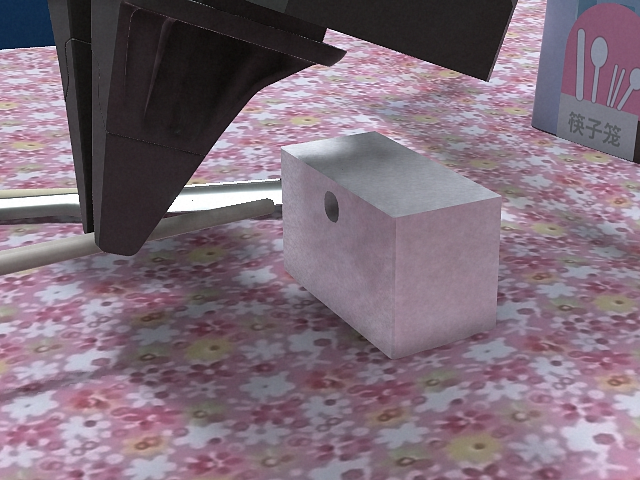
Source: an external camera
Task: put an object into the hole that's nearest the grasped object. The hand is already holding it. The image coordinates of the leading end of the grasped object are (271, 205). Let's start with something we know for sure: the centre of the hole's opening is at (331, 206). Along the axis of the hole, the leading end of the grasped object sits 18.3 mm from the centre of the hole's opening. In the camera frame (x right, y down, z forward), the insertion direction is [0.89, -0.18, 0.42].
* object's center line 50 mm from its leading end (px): (105, 240)
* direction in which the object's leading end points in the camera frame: [0.87, -0.20, 0.46]
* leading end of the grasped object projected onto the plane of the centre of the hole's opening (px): (328, 194)
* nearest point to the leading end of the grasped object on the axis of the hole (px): (274, 217)

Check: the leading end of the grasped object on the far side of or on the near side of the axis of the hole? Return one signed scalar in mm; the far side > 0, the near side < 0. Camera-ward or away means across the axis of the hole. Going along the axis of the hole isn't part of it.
0.5

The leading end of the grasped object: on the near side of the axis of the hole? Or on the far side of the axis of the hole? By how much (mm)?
far side, 0.5 mm

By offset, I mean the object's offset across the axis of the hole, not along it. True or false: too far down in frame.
False

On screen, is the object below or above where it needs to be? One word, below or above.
above

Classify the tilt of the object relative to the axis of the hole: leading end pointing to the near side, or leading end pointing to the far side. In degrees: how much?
far side, 3 degrees

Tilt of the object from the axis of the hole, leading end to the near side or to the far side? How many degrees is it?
far side, 3 degrees
